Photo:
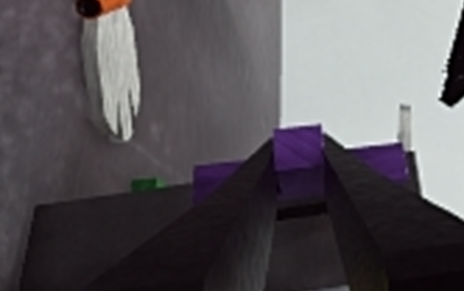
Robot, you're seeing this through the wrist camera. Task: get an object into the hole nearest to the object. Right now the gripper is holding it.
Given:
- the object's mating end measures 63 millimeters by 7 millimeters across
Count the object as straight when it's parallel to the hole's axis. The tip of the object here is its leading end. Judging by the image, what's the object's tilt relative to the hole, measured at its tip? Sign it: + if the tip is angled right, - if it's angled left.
-7°

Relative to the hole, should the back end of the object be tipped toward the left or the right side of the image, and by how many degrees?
Toward the left side, 7 degrees

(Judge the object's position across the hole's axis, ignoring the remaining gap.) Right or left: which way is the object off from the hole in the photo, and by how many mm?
Right, 7.7 mm

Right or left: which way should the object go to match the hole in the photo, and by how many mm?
Left, 7.7 mm

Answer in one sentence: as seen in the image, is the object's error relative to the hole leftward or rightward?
Its error is rightward.
